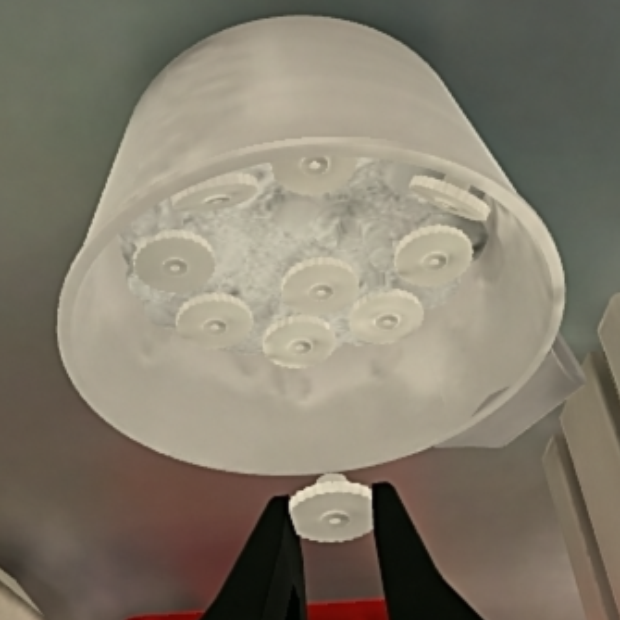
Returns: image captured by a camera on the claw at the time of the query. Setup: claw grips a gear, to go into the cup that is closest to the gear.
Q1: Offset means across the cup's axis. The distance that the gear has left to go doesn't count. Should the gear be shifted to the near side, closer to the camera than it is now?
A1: Yes

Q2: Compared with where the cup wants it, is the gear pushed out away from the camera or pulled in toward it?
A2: Pushed out

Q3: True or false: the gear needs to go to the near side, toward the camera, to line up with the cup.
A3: True
